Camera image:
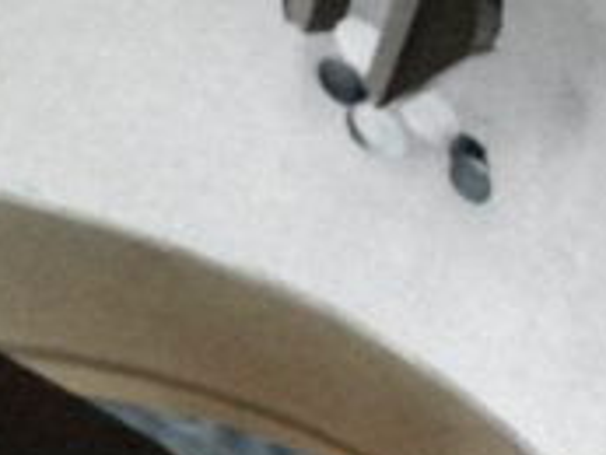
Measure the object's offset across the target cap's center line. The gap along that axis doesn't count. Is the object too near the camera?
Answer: No
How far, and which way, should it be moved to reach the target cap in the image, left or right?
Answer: 4.2 mm right
